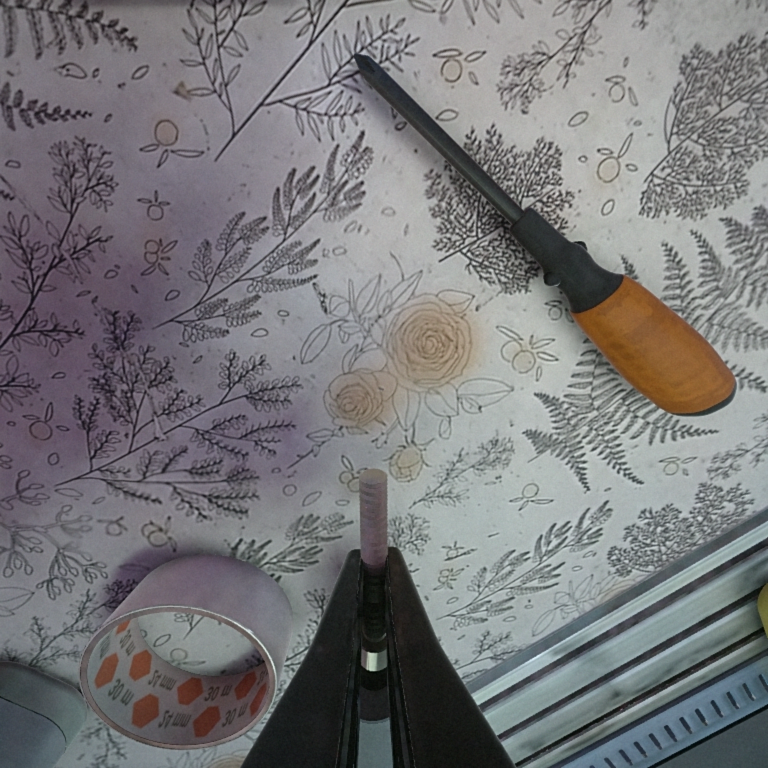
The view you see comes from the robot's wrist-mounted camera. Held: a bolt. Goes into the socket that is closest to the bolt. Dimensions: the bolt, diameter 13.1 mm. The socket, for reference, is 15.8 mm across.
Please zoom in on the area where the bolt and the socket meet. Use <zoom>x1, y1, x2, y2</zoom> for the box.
<zoom>210, 420, 550, 760</zoom>
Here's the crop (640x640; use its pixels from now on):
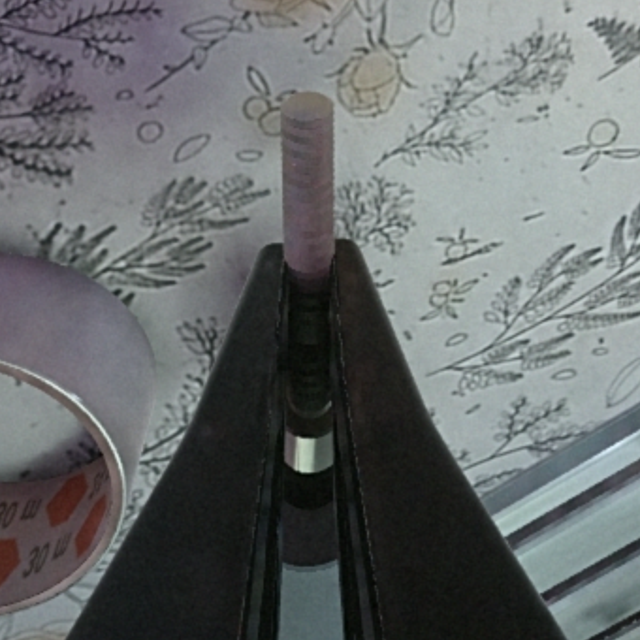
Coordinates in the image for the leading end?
(311, 429)
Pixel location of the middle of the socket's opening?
(310, 455)
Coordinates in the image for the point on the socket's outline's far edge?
(308, 409)
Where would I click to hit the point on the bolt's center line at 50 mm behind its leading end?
(308, 177)
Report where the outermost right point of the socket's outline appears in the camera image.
(351, 450)
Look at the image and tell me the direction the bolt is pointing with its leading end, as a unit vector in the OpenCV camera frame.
[0.00, 0.98, 0.20]
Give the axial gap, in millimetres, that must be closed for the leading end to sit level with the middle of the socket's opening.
14.5 mm
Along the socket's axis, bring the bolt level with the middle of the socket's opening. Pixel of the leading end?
(314, 491)
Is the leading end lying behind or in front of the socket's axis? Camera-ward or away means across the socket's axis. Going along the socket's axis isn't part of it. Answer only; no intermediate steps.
In front
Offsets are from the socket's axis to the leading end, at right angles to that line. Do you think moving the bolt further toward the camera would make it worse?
Yes
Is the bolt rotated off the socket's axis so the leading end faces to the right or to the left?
Left
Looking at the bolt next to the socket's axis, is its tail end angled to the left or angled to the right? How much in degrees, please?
Right, 2°
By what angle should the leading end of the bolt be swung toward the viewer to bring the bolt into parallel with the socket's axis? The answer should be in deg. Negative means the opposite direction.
0
